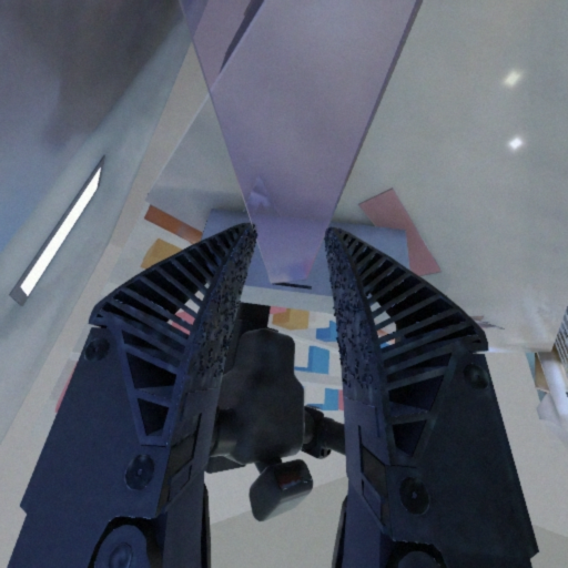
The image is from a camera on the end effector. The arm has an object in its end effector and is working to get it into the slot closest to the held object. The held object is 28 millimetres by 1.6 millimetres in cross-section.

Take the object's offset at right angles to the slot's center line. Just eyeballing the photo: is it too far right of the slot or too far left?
It's too far left.
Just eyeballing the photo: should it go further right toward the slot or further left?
It should go further right.
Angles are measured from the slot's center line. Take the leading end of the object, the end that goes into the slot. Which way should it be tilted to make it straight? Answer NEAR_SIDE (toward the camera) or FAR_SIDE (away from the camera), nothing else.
NEAR_SIDE
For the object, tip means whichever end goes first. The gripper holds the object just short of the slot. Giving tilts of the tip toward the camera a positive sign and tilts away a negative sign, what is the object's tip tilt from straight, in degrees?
-11°
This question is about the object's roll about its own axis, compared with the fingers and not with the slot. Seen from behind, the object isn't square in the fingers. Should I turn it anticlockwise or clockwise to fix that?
clockwise
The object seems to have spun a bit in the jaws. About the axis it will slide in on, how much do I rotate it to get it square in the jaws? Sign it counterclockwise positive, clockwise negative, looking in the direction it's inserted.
-11°
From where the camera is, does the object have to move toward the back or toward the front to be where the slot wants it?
back
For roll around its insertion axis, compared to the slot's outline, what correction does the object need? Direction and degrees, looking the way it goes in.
Clockwise 15°
